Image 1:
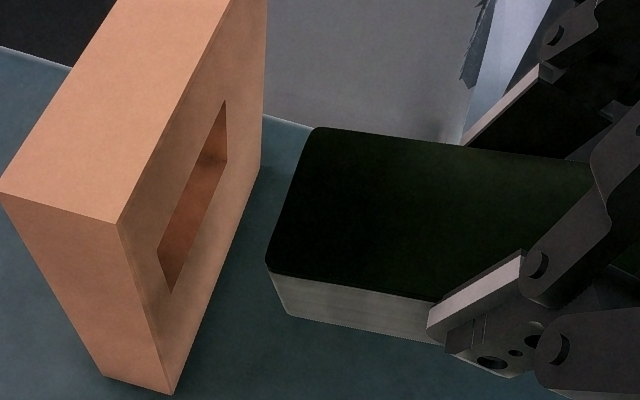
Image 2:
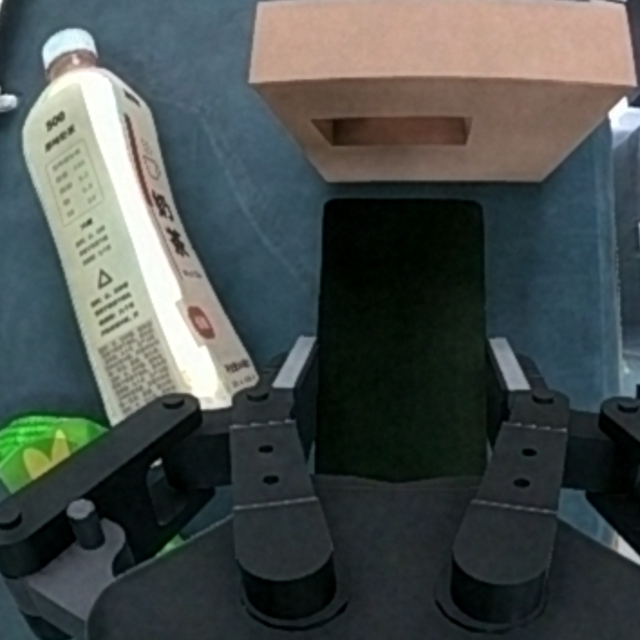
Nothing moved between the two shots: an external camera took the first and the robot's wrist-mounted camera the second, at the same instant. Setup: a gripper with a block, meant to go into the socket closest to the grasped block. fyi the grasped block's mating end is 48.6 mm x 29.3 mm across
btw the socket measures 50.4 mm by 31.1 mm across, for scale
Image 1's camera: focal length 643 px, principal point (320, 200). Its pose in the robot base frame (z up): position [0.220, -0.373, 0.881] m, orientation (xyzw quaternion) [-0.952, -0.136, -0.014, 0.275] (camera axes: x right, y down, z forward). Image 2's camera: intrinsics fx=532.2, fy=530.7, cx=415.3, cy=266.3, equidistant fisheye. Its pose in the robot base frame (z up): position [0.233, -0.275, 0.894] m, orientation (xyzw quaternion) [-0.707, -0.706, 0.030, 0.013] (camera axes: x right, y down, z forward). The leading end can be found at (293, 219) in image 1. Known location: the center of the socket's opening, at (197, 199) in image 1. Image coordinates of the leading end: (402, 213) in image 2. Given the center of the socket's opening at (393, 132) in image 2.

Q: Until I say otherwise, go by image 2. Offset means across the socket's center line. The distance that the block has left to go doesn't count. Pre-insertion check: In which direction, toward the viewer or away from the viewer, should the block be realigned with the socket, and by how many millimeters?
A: Toward the viewer, 2 mm
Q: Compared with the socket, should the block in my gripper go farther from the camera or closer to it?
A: It should go closer to the camera.
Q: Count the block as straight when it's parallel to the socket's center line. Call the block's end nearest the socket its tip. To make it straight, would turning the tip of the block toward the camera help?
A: Yes
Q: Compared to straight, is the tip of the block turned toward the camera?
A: No
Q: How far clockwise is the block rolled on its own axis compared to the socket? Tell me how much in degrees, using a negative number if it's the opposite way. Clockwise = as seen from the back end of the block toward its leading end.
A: 3
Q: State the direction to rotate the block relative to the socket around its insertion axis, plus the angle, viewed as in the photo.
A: counterclockwise, 3°
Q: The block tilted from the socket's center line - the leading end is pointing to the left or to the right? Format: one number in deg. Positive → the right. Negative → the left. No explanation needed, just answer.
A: 1
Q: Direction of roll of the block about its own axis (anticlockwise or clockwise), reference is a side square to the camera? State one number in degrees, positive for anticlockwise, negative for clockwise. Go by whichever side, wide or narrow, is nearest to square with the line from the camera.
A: -1
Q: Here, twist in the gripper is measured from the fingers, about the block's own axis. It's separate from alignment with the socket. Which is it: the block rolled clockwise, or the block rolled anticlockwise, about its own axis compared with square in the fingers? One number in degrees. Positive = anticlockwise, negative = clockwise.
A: -2
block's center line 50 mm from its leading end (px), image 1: (473, 250)
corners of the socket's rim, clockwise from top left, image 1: (225, 97), (227, 161), (168, 301), (156, 248)
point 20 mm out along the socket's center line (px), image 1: (265, 218)
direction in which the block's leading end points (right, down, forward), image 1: [-0.96, -0.15, 0.22]
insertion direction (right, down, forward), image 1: [-0.96, -0.27, 0.05]
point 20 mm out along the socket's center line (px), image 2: (393, 190)
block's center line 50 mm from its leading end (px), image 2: (401, 368)
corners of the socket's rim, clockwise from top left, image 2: (309, 118), (474, 116), (466, 145), (326, 146)
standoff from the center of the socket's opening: 27 mm
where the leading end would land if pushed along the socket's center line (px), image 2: (403, 133)
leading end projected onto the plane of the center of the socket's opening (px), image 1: (201, 194)
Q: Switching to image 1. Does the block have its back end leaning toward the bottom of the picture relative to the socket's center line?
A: no
